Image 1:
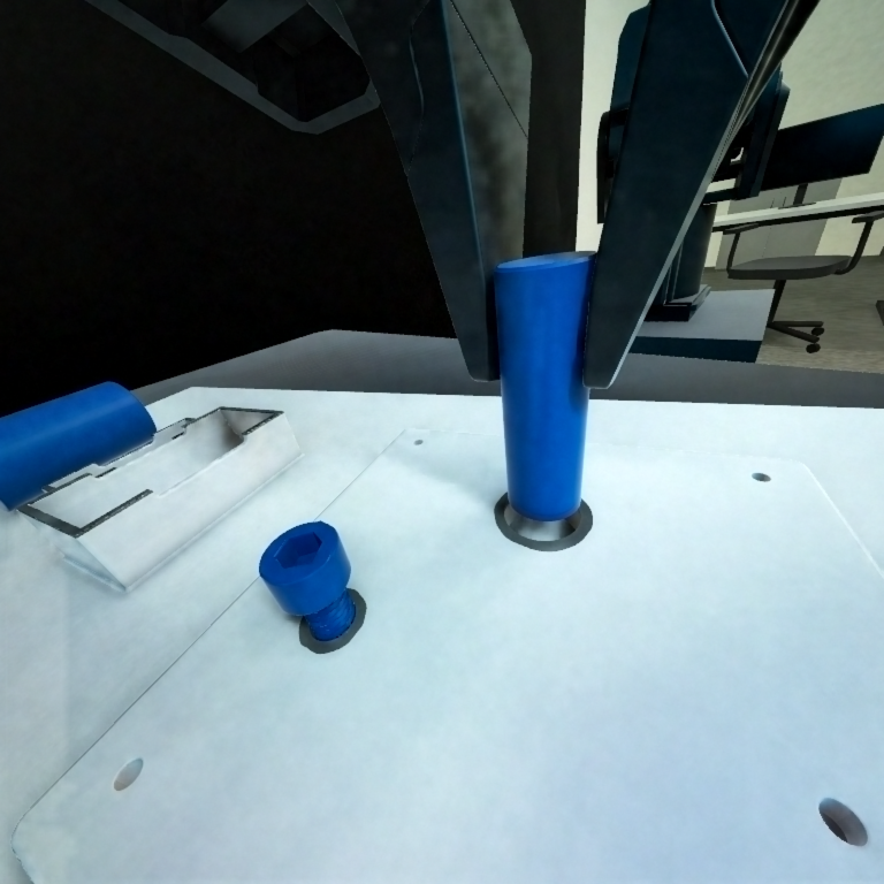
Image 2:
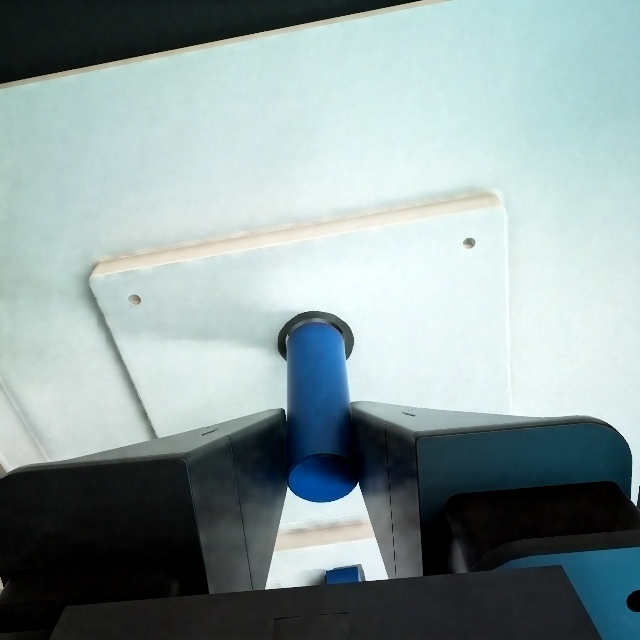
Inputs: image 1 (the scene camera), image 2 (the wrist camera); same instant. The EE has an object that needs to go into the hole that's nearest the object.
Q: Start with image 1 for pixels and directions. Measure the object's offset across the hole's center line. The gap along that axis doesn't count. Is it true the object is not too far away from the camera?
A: No
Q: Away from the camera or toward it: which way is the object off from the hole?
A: away
